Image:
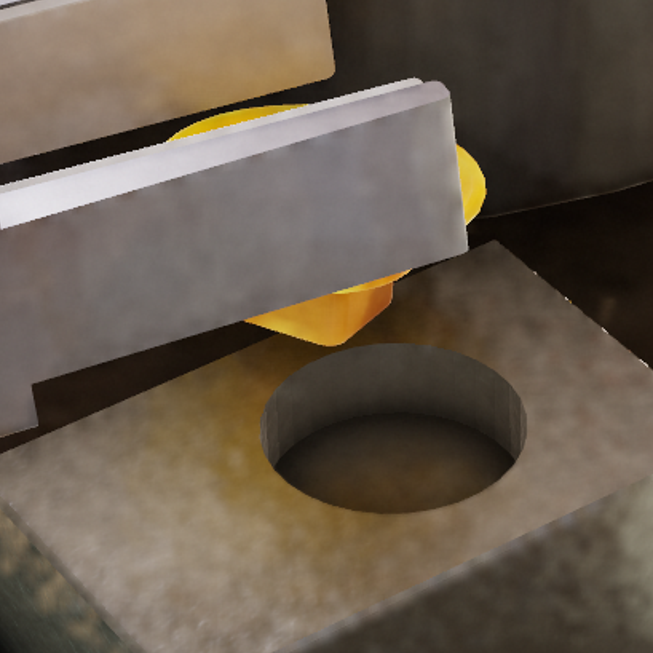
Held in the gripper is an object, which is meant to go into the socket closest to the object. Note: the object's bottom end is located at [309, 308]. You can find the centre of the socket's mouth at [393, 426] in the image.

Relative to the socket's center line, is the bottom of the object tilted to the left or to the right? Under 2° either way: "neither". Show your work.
Bottom at [309, 308]
10 mm back along its center line: [315, 229]
If it were straight, that would be at [306, 237]
The difference has a component of 8.8 px to the right
At about 8.94 px/mm, that's 8.8 / 8.94 = 1.0 mm
Its back end leans asin(1.0 / 10) = 6° that way, so its bottom points to the left
Answer: left
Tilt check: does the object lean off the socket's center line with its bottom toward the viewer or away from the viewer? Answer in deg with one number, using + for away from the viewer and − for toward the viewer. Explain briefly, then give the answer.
If it were straight, the object would be seen about 52° from end-on
It's seen about 62° from end-on
Its back end leans 62 - 52 = 10° away from the viewer, so its bottom points toward the viewer
Answer: -10
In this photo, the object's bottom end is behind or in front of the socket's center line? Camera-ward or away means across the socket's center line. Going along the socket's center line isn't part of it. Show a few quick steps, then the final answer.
Bottom at [309, 308], socket at [393, 426]
Gap along the axis ≈ 3.6 mm
Pushed straight in, it lands at [311, 333]
Its miss has a component of 96.2 px away from the viewer
Scale that way ≈ 5.59 px/mm
Offset = 96.2 / 5.59 = 17.2 mm
Answer: behind
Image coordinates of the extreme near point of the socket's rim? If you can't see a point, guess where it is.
[397, 514]
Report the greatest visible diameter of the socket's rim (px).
268
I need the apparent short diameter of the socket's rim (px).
170
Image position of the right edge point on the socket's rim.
[527, 421]
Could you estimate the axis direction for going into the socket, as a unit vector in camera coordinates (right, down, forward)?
[0.08, 0.78, 0.62]
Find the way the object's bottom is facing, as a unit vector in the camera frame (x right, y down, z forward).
[-0.03, 0.88, 0.48]
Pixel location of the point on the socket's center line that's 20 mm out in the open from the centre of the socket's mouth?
[388, 282]
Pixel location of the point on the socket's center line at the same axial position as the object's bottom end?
[392, 401]
